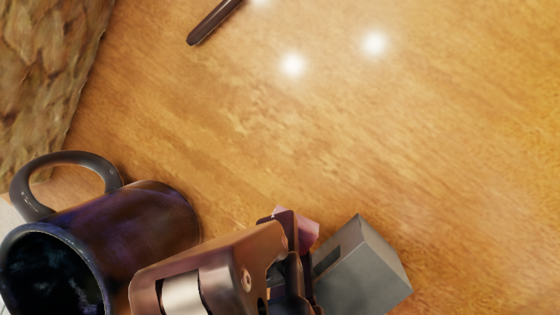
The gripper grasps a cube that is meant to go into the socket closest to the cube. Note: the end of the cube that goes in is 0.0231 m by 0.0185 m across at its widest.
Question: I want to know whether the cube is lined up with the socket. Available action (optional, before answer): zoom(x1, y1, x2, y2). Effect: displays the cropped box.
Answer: zoom(280, 190, 400, 310)
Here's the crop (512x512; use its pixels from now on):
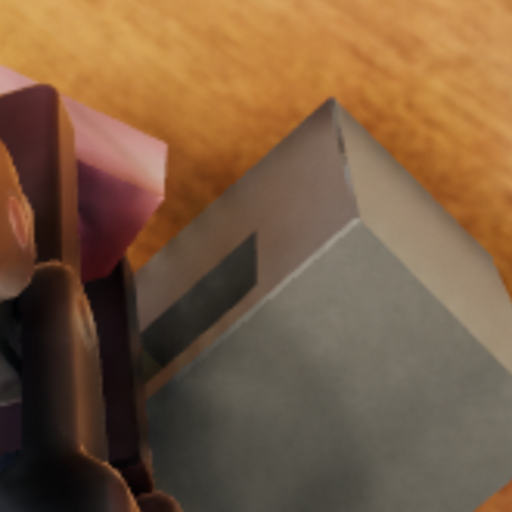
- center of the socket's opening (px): (191, 314)
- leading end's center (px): (117, 236)
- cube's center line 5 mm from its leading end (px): (85, 216)
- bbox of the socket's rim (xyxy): [121, 229, 256, 405]

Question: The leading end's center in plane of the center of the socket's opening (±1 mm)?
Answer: no
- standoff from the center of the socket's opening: 14.9 mm
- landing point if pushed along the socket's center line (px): (196, 318)

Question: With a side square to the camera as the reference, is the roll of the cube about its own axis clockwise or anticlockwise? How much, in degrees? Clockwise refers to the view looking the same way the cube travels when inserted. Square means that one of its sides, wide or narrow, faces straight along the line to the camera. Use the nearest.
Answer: clockwise, 23°

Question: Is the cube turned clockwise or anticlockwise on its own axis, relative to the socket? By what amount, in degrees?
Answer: clockwise, 2°

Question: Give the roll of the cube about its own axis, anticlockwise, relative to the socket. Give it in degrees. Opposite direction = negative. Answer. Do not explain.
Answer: -2

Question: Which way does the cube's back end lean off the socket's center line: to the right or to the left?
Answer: left

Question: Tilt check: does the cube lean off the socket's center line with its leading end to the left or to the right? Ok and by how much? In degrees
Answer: right, 13°

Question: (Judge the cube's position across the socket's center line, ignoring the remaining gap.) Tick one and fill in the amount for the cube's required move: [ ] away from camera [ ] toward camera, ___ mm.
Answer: Away from camera, 3.4 mm

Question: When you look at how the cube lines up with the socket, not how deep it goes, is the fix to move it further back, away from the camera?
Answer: Yes
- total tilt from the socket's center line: 13°
